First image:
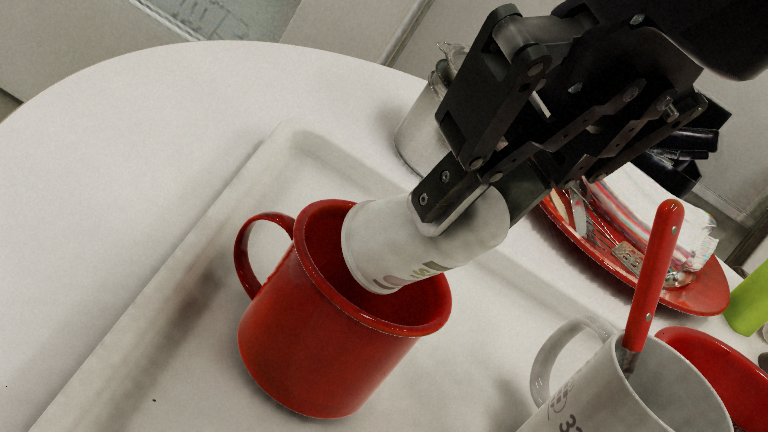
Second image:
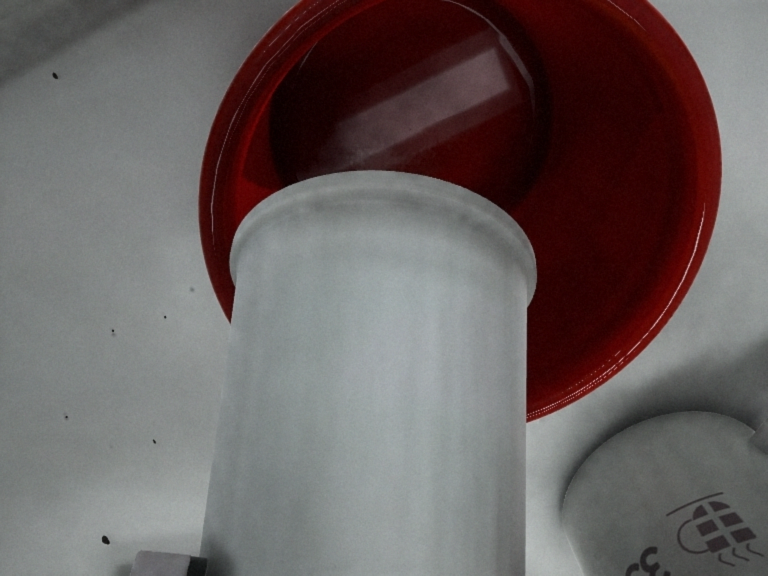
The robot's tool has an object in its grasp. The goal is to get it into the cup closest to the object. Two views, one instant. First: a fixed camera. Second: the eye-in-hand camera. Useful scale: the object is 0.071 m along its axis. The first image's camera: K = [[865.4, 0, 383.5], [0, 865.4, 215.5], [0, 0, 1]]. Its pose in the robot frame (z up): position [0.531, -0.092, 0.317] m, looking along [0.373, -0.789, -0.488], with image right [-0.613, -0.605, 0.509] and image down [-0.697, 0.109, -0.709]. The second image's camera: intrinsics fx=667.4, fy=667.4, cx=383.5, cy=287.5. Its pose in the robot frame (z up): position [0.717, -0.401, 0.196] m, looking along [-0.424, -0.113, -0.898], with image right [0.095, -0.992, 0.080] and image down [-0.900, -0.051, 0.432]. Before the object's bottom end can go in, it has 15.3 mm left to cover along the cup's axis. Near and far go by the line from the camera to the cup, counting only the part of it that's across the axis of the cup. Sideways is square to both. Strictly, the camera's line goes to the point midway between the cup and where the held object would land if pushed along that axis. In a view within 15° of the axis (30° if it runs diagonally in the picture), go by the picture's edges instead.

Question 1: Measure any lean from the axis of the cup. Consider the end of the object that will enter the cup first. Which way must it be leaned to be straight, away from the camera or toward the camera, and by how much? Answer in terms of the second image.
Away from the camera, 27°
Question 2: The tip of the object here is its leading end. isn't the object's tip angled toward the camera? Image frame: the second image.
yes
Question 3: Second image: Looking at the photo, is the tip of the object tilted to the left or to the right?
To the right.
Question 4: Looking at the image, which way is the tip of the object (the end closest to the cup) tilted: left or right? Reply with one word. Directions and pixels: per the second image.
right
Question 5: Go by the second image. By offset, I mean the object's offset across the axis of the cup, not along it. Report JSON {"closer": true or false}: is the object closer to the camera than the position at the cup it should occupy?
{"closer": true}
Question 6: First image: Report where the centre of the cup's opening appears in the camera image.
(378, 262)
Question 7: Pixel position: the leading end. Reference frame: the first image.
(375, 247)
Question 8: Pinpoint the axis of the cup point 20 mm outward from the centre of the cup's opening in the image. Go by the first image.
(399, 234)
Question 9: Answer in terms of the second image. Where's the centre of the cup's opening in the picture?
(467, 234)
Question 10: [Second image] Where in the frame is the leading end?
(383, 273)
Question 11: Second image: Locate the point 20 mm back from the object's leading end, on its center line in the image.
(374, 394)
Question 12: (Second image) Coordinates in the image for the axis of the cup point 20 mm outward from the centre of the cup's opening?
(493, 283)
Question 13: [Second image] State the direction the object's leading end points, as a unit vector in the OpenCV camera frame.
[0.06, -0.83, 0.55]
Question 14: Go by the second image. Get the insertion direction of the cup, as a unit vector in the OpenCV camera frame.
[-0.08, -0.43, 0.90]
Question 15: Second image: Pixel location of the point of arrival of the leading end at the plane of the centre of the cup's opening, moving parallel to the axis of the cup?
(376, 236)
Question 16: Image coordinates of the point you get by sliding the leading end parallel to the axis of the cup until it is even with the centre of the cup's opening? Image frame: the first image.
(359, 269)
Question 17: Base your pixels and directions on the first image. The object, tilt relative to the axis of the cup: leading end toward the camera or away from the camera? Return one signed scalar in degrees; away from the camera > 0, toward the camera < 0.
18
